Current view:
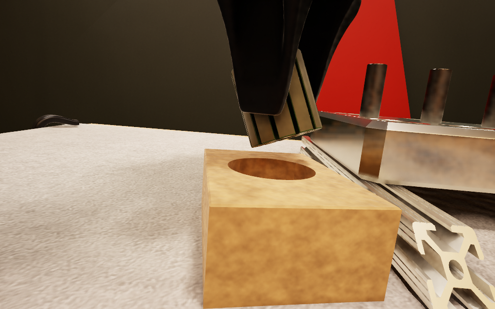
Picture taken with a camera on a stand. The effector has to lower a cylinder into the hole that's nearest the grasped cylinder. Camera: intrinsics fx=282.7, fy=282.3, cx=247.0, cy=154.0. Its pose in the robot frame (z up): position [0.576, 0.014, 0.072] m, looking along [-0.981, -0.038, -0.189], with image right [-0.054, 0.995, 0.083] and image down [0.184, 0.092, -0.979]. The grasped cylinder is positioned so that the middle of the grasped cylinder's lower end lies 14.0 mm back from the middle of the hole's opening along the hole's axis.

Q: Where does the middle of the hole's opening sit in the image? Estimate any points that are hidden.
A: (271, 167)
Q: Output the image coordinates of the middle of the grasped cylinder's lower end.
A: (286, 138)
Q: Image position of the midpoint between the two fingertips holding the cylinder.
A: (279, 114)
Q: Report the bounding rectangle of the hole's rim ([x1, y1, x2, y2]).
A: [227, 158, 315, 180]
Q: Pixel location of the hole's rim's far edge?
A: (273, 159)
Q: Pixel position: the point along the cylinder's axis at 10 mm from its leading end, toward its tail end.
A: (281, 120)
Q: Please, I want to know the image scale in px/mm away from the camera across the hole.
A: 0.4
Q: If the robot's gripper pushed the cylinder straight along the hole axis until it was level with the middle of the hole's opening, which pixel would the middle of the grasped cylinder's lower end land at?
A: (283, 162)
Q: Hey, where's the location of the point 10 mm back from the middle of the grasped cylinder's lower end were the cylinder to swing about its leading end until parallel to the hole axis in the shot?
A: (288, 120)
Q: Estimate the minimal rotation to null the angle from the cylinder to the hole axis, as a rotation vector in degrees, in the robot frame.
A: [-21, 10, 0]
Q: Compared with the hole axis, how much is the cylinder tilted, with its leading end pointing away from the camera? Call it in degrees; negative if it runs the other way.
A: -9.3
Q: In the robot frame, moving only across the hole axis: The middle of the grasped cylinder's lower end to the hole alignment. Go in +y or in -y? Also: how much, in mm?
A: -y, 7.4 mm
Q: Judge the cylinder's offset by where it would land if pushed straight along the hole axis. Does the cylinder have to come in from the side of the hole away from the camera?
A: Yes
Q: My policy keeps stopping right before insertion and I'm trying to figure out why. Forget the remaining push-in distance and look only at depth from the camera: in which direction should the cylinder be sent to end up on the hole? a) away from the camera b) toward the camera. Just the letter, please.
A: b
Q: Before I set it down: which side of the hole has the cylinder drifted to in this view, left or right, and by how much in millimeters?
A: Right, 6.3 millimeters
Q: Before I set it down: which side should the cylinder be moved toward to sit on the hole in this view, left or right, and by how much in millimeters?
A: Left, 6.3 millimeters
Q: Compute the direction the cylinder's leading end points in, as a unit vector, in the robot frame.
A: [0.18, 0.36, -0.92]
